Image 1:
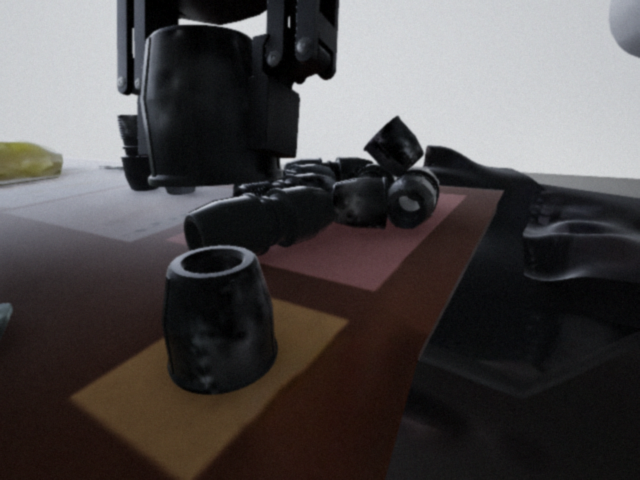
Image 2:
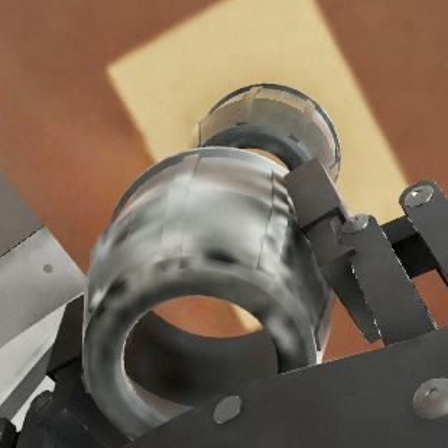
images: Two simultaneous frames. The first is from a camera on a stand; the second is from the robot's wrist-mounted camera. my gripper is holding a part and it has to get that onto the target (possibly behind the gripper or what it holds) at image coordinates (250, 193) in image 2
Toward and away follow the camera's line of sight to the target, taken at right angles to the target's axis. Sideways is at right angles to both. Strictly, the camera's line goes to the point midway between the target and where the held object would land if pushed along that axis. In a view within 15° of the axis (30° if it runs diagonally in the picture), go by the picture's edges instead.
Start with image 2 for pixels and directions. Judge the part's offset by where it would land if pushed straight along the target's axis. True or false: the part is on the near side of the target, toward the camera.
False
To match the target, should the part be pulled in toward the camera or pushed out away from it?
Pulled in
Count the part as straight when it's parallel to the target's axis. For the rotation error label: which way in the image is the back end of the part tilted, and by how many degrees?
Right, 5.9°
